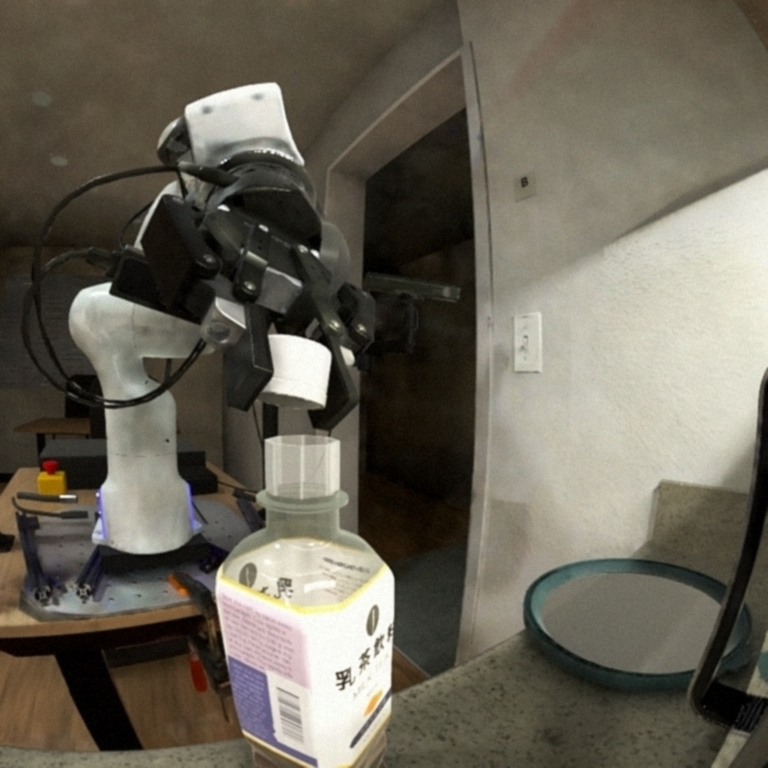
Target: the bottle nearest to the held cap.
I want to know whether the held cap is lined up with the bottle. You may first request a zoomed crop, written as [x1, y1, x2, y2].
[200, 270, 390, 460]
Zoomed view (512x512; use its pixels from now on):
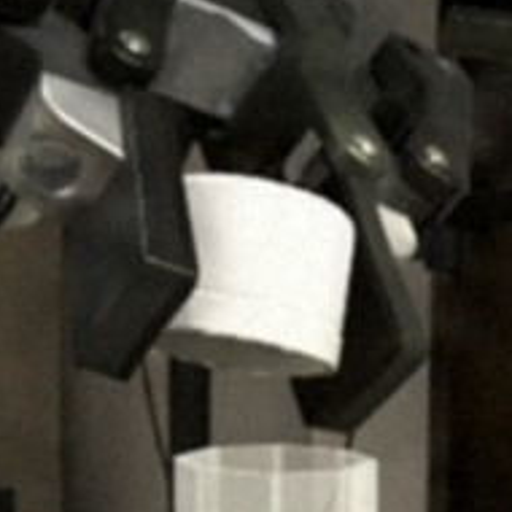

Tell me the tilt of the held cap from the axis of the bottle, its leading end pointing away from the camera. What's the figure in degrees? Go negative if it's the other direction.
-10

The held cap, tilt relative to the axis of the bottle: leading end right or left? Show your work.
Leading end at (223, 357)
20 mm back along its center line: (250, 221)
If it were straight, that would be at (227, 214)
The difference has a component of 23.0 px right
At about 7.0 px/mm, that's 23.0 / 7.0 = 3.3 mm
Its top leans asin(3.3 / 20) = 9° that way, so its leading end points left
=> left
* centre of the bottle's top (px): (275, 458)
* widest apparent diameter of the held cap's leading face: 226 px
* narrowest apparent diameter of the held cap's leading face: 27 px
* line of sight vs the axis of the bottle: 82 degrees
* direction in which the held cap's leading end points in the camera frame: [-0.14, 0.97, -0.21]
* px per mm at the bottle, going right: 7.6
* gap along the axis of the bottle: 12.6 mm
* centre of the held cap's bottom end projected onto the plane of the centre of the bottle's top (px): (223, 446)
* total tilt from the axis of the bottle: 14 degrees
